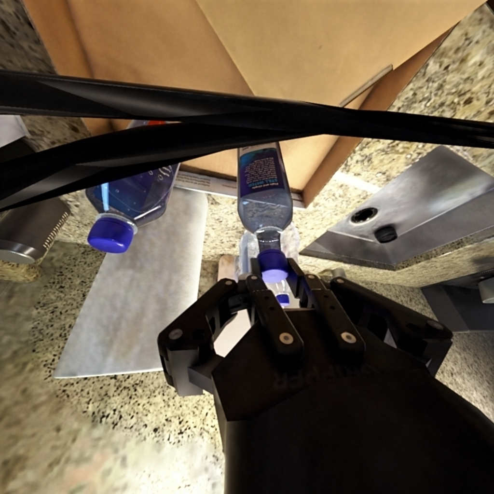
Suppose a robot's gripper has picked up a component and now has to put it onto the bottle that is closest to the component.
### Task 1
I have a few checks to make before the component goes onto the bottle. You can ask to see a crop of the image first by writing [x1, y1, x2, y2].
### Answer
[210, 210, 310, 310]
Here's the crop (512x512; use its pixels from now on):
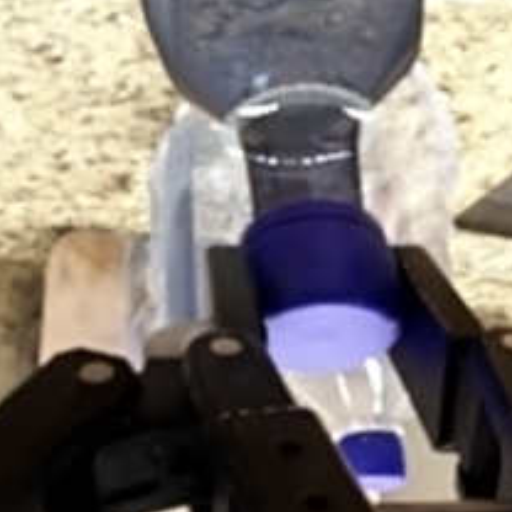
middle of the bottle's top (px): (307, 211)
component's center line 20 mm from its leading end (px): (321, 332)
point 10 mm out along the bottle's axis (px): (312, 256)
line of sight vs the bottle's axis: 61°
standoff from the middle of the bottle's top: 6.9 mm
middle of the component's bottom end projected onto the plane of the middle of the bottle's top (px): (306, 211)
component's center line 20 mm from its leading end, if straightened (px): (321, 338)
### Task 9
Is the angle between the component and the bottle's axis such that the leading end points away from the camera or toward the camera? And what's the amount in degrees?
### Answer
away, 8°
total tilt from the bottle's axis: 8°
